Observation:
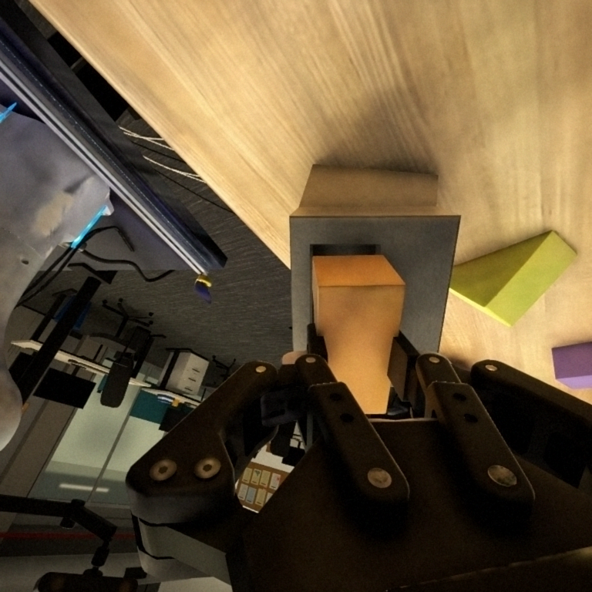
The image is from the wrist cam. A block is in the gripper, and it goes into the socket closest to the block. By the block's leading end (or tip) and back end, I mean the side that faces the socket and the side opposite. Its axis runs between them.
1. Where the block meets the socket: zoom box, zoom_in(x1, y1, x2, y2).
zoom_in(270, 210, 480, 420)
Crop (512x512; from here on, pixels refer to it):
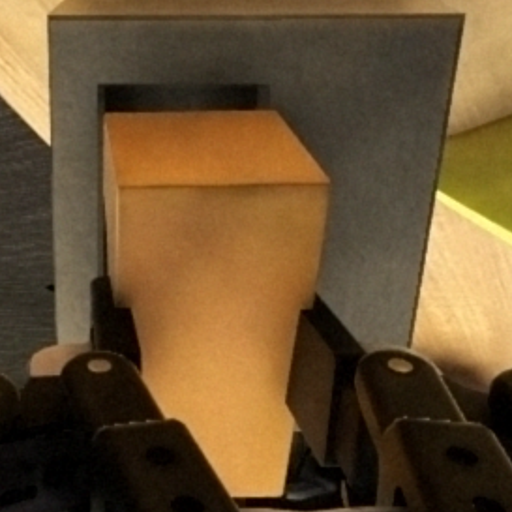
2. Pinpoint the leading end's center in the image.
[179, 259]
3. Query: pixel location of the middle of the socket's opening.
[176, 239]
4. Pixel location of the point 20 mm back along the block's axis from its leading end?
[193, 306]
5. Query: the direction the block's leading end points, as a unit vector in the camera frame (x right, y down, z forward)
[-0.02, -0.45, 0.89]
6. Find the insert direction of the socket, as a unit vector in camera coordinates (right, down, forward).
[0.12, -0.36, 0.92]
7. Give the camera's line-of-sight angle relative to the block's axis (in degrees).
32
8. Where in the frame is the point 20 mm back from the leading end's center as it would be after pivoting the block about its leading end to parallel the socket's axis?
[180, 298]
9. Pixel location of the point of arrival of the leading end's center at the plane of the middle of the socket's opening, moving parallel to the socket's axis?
[178, 247]
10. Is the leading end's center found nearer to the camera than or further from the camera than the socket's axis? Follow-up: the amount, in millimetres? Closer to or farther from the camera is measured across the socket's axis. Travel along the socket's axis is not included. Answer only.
2.1 mm further
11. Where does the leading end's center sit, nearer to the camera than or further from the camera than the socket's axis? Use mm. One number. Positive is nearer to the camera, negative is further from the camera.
-2.1
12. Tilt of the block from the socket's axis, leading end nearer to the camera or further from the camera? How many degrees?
6° nearer
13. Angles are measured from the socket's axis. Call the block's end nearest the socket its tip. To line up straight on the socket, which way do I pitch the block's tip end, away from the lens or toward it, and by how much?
Away from the lens, 6°
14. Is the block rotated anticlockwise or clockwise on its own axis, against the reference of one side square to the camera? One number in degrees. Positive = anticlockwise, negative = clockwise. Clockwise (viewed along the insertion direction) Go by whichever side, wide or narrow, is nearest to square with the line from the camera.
-17
